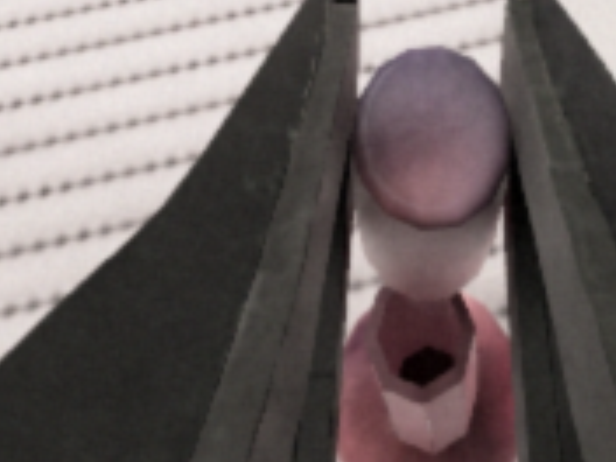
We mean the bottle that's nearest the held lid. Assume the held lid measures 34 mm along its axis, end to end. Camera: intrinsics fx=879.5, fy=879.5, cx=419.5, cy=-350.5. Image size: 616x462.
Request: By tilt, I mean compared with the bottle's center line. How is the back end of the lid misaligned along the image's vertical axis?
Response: Tilted down

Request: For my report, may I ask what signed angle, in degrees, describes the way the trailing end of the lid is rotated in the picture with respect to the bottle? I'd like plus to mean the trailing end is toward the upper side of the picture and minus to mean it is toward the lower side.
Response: -6°

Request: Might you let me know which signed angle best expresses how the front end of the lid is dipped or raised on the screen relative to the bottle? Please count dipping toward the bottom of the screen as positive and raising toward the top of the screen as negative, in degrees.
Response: -6°

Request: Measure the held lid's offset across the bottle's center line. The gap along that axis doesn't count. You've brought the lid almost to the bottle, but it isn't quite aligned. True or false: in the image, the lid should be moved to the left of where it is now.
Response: True

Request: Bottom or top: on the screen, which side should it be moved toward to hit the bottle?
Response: bottom

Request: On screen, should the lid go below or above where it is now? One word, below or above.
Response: below

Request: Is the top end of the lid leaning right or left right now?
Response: Right

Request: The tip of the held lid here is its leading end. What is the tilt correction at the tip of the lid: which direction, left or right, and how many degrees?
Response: Right, 3°

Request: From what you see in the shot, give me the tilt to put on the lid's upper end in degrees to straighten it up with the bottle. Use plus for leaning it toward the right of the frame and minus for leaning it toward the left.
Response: -3°
